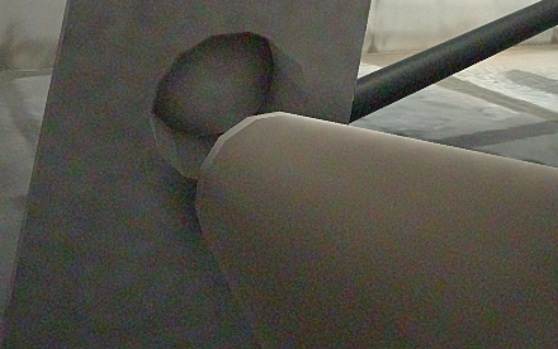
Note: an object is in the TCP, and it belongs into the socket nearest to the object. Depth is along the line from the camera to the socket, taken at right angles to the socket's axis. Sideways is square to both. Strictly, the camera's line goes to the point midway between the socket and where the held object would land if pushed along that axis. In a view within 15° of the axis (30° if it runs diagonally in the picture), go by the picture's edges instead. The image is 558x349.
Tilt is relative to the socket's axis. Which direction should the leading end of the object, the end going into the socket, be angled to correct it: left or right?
right
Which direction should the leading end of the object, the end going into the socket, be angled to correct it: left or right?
right
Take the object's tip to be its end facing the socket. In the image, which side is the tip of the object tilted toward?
Left
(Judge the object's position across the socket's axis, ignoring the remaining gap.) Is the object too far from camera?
Yes
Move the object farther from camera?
No
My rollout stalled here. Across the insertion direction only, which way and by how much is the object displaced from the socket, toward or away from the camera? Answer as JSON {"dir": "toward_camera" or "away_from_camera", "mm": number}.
{"dir": "away_from_camera", "mm": 15}
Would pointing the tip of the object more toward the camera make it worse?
No
